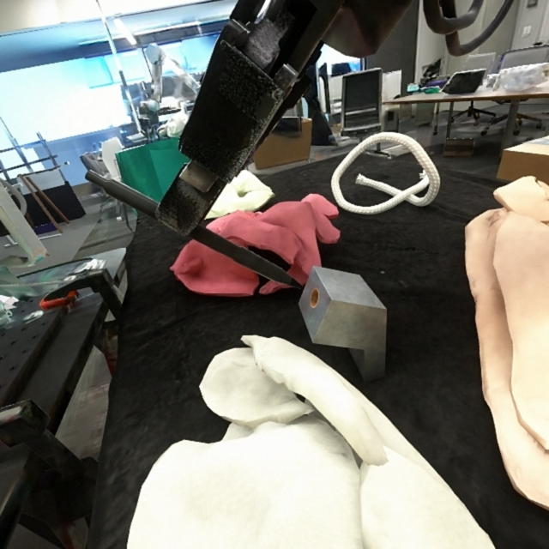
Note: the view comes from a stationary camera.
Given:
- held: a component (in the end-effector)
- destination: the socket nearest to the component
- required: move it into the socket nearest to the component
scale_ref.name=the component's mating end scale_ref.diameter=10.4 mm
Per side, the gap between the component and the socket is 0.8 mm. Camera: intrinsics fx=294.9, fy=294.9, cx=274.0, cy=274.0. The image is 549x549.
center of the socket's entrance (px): (314, 297)
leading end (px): (302, 287)
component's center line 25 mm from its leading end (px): (270, 270)
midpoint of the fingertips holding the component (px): (179, 222)
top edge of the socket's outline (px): (315, 289)
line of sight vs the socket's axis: 66°
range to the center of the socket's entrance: 20.1 cm
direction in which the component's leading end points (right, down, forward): [0.86, 0.45, 0.24]
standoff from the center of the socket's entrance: 8.2 mm
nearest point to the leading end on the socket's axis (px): (303, 295)
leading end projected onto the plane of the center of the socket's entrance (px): (313, 289)

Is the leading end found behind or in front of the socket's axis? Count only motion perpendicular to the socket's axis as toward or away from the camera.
behind

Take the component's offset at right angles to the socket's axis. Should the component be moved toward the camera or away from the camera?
toward the camera

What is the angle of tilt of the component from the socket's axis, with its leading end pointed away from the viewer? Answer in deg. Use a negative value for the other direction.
0

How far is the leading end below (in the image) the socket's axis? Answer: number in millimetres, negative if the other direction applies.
-5.4

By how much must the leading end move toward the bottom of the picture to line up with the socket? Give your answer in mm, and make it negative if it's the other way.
5.4

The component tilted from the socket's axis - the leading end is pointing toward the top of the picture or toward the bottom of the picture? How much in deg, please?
17° down

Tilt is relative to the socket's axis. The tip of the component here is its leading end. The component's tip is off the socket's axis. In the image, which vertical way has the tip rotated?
Down
